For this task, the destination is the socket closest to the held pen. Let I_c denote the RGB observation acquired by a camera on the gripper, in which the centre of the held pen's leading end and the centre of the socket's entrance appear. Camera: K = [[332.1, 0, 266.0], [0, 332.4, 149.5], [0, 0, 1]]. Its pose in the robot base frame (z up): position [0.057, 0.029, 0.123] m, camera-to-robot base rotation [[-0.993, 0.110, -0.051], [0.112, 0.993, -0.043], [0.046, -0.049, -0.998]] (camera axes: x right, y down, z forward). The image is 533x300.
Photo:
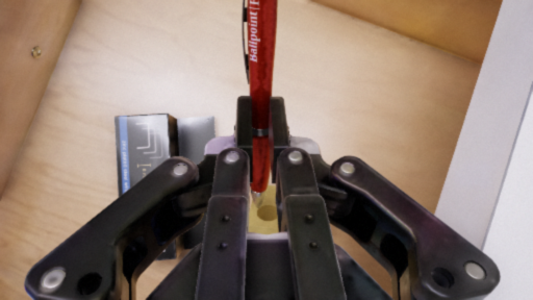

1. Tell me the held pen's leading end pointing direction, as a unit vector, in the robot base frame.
[0.09, 0.80, -0.60]
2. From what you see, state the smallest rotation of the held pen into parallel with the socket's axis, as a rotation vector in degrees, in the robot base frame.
[2, 0, 0]
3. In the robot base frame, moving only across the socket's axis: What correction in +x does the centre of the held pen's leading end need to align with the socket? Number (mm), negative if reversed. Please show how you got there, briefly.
Move right ≈ 5.7 mm, along [-0.99, 0.12, 0.04]
Move away from the camera ≈ -2.7 mm, along [-0.10, -0.56, -0.82]
x: 5.7 × -0.99 + -2.7 × -0.1 = -5.4 mm
So: -5.4
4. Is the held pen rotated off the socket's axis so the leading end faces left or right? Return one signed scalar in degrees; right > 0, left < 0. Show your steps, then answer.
Leading end at x=258, y=206
50 mm back along its center line: x=259, y=134
If it were straight, that would be at x=258, y=133
The difference has a component of 1.1 px right
At about 1.95 px/mm, that's 1.1 / 1.95 = 0.6 mm
Its back end leans asin(0.6 / 50) = 1° that way, so its leading end points left
So: -1
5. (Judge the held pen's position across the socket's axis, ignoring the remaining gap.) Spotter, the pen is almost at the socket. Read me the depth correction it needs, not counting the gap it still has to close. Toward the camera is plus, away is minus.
+2.7 mm
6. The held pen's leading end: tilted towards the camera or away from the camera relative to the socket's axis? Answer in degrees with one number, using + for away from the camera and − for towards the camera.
2
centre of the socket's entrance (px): x=268, y=212
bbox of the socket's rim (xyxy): [256, 205, 279, 221]
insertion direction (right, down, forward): [-0.01, 0.85, 0.53]
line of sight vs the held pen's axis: 46°
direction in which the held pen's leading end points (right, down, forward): [-0.03, 0.83, 0.56]
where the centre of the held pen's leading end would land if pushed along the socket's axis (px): x=258, y=209
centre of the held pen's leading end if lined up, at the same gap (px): x=268, y=209
